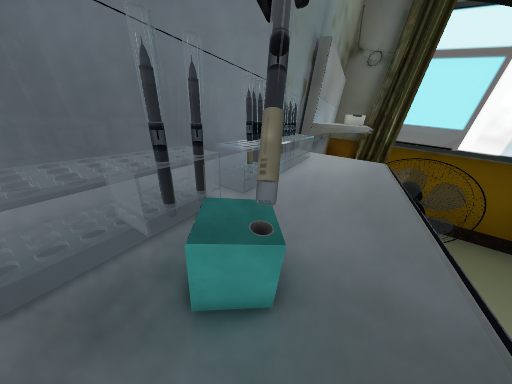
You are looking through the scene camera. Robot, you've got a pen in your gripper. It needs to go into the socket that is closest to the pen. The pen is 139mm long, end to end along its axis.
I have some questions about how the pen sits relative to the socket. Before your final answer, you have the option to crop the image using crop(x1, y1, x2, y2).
crop(170, 120, 320, 270)
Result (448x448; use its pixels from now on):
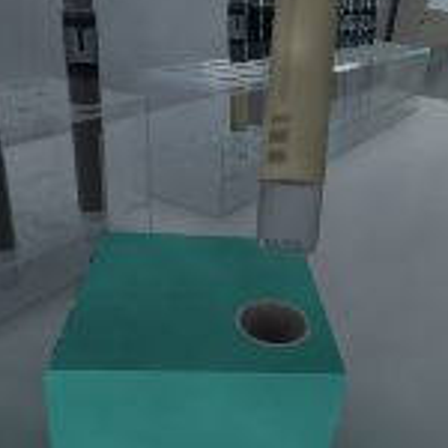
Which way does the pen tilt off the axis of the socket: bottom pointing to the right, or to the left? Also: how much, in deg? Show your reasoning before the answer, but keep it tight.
Bottom at (285, 255)
30 mm back along its center line: (302, 62)
If it were straight, that would be at (314, 49)
The difference has a component of 11.2 px to the left
At about 7.1 px/mm, that's 11.2 / 7.1 = 1.6 mm
Its rear end leans asin(1.6 / 30) = 3° that way, so its bottom points to the right
Answer: 3 degrees right
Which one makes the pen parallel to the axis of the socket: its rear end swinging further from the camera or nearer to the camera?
nearer
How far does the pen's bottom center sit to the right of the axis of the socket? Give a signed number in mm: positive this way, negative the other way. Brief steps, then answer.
Bottom at (285, 255), socket at (273, 321)
Gap along the axis ≈ 12.0 mm
Pushed straight in, it lands at (276, 319)
Its miss has a component of 2.3 px to the right
Scale that way ≈ 6.22 px/mm
Offset = 2.3 / 6.22 = 0.4 mm
Answer: 0.4
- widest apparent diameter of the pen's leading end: 58 px
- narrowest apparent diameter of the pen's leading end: 0 px
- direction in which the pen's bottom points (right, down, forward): [-0.09, 0.99, -0.07]
